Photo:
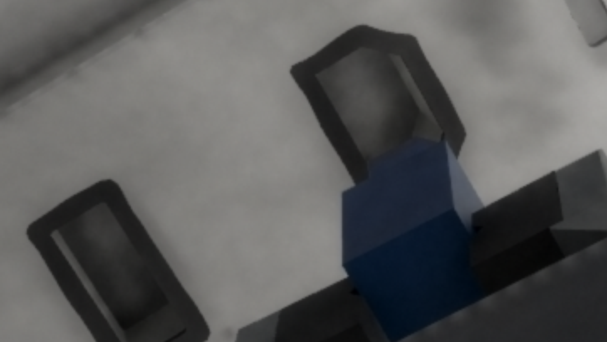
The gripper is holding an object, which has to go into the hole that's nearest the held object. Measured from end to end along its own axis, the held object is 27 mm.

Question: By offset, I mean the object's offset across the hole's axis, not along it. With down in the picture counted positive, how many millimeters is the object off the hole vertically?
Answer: 3.9 mm
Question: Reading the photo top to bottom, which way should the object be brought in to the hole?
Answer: Toward the top
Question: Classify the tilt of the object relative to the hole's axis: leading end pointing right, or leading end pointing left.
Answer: right
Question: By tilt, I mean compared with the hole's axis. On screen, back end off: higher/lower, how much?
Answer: Lower, 6°
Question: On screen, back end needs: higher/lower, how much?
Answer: Higher, 6°
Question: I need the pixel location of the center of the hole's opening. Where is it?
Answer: (387, 117)
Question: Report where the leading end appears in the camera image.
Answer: (437, 207)
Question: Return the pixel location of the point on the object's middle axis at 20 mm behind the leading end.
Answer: (447, 291)
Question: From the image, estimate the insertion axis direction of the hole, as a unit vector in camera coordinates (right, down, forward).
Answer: [-0.25, -0.21, 0.94]
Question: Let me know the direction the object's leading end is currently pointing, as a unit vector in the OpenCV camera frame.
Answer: [-0.03, -0.32, 0.95]
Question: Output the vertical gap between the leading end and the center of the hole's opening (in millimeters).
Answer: 23.1 mm
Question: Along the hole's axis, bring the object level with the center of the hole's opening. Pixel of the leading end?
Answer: (385, 149)
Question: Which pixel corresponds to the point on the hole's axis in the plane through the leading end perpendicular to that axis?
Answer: (440, 172)
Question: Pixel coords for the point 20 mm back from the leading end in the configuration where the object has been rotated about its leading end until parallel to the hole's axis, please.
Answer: (493, 268)
